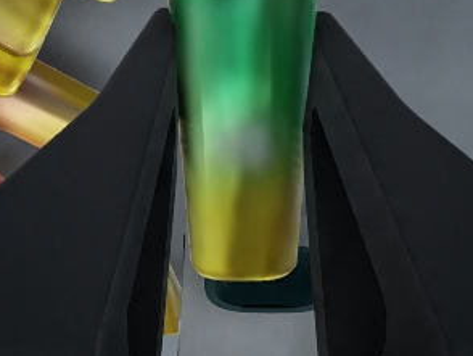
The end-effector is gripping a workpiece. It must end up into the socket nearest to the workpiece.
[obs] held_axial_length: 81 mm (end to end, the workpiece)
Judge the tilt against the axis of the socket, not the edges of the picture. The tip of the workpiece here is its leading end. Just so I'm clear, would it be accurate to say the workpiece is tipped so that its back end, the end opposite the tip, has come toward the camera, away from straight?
No
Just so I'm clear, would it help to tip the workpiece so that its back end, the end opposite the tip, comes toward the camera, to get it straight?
Yes
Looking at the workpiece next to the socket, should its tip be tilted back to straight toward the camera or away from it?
Its tip should be tilted back away from the camera.
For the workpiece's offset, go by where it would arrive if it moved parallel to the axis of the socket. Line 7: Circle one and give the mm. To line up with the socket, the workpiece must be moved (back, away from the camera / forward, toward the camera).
Back, away from the camera, 2.9 mm
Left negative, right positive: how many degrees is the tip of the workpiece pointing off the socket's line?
2°
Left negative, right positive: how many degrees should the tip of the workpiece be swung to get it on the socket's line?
-2°
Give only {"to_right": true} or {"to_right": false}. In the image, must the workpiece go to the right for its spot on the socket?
{"to_right": true}
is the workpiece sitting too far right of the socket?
no
